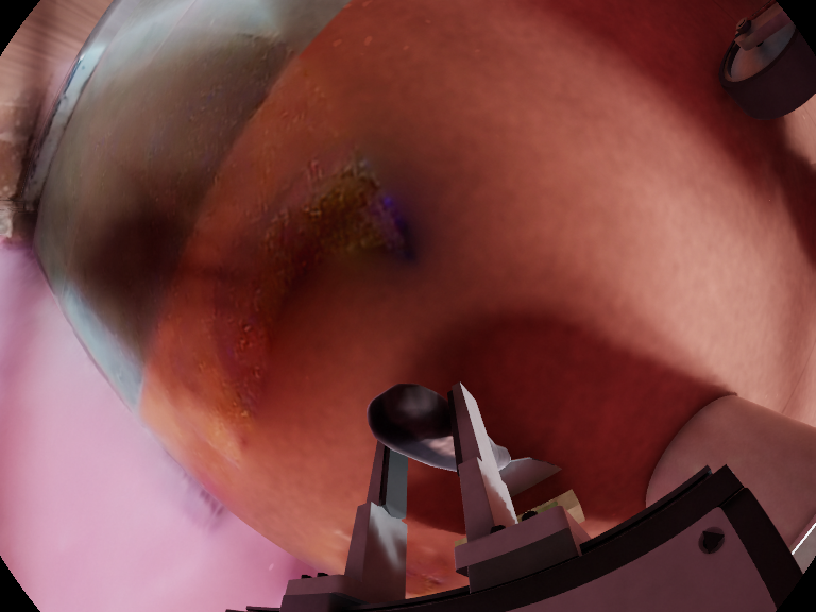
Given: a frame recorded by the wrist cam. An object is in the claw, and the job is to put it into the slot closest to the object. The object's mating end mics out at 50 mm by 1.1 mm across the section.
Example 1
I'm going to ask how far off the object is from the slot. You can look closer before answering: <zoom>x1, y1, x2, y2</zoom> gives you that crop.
<zoom>380, 260, 660, 540</zoom>
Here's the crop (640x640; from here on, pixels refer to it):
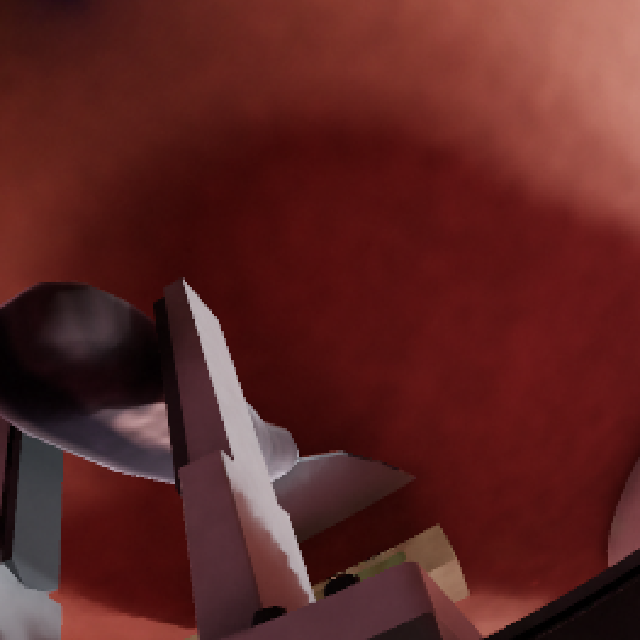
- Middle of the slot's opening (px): (338, 587)
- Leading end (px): (355, 511)
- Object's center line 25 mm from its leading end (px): (335, 502)
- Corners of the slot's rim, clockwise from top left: (269, 612), (403, 549), (408, 559), (272, 622)
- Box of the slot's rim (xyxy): [269, 549, 408, 622]
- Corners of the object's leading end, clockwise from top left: (296, 541), (414, 476), (415, 478), (297, 543)
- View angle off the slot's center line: 26.6°
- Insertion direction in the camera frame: [0.50, 0.79, 0.36]
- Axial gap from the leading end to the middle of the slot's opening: 14.1 mm
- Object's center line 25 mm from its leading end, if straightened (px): (338, 480)
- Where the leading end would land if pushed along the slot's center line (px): (364, 527)
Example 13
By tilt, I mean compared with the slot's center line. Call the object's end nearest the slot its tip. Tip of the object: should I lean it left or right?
Left.
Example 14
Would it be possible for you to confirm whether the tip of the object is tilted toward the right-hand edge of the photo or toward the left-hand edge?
It is tilted toward the right-hand edge.
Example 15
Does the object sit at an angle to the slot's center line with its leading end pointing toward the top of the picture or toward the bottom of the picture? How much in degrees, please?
16.7° up
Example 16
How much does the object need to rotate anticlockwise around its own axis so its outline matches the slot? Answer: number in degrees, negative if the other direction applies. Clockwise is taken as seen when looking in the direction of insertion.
1.4
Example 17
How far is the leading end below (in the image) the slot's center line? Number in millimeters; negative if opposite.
-20.5
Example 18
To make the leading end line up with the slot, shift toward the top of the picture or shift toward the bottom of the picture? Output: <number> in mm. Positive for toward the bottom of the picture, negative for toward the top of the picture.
20.5
